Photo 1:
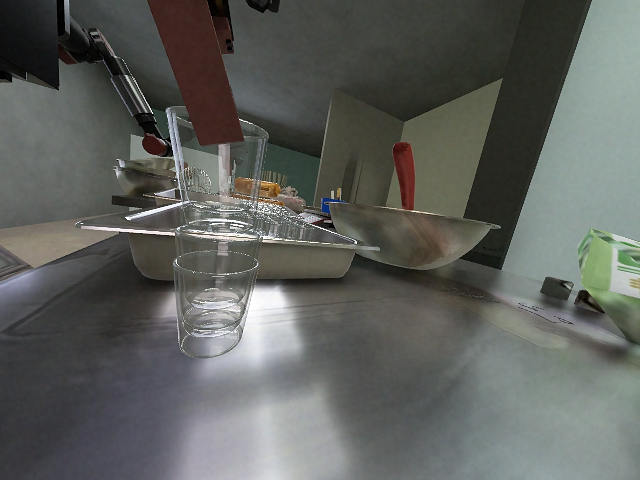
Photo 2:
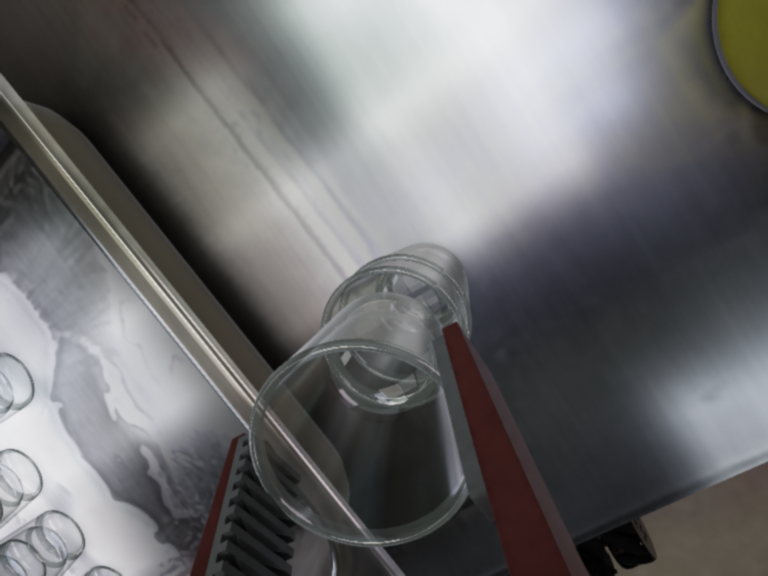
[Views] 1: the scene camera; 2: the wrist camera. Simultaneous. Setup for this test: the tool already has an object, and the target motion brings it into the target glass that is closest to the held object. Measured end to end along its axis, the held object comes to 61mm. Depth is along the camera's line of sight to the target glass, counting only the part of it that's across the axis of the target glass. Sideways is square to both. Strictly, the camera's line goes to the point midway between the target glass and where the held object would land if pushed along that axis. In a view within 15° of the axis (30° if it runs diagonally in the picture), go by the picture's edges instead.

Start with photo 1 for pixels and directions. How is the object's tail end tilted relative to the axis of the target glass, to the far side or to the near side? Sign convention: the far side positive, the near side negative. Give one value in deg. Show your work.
If it were straight, the object would be seen about 81° from end-on
It's seen about 76° from end-on
Its tail end leans 81 - 76 = 5° to the near side, so its leading end points to the far side
Answer: -5
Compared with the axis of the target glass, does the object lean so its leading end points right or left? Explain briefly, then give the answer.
Leading end at [222, 225]
30 mm back along its center line: [222, 178]
If it were straight, that would be at [227, 179]
The difference has a component of 4.7 px left
At about 1.79 px/mm, that's 4.7 / 1.79 = 2.6 mm
Its tail end leans asin(2.6 / 30) = 5° that way, so its leading end points right
Answer: right
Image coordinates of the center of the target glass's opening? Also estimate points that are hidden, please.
[223, 232]
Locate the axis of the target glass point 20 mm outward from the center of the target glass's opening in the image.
[226, 202]
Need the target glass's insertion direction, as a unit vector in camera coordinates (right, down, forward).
[-0.17, 0.97, 0.15]
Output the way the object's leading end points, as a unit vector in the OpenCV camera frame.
[-0.13, 0.95, 0.28]
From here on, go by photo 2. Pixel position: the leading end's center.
[387, 347]
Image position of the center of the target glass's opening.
[390, 340]
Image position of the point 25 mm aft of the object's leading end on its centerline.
[379, 381]
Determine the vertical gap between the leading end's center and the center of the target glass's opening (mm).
4.3
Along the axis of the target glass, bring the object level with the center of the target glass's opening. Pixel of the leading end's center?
[390, 342]
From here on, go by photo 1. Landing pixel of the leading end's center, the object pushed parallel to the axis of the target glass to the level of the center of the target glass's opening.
[222, 231]
